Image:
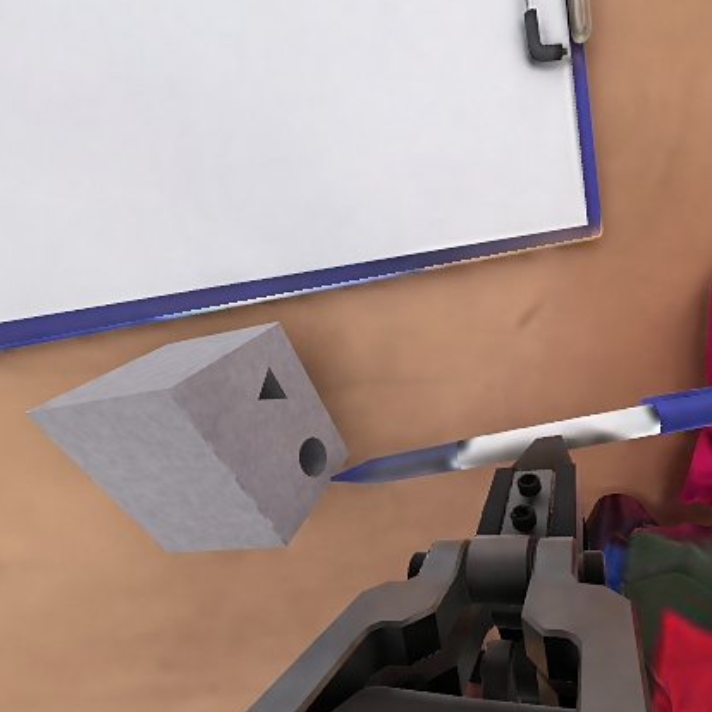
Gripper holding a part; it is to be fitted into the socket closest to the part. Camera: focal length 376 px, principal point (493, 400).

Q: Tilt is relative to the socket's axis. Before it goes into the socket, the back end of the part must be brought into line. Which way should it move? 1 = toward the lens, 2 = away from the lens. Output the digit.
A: 1
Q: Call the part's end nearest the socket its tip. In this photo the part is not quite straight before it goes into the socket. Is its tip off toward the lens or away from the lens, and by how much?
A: Toward the lens, 7°
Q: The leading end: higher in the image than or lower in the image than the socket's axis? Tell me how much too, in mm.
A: Lower, 8.4 mm
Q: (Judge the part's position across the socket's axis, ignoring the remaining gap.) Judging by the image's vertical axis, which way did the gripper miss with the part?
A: Down
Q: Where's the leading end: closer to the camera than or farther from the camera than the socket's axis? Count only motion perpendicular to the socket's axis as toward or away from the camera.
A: Farther
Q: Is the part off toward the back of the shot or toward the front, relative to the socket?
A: Toward the back
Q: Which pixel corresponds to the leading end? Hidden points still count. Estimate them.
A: (331, 479)
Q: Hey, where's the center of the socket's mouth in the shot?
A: (313, 457)
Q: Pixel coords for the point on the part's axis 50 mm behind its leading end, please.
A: (467, 453)
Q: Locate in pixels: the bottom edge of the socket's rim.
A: (314, 477)
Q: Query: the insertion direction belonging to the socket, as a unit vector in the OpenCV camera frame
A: [-0.97, 0.13, 0.22]
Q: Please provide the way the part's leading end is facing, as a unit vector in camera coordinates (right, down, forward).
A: [-0.98, 0.19, 0.08]
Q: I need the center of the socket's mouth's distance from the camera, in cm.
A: 15.0 cm
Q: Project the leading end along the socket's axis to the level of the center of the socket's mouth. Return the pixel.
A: (318, 480)
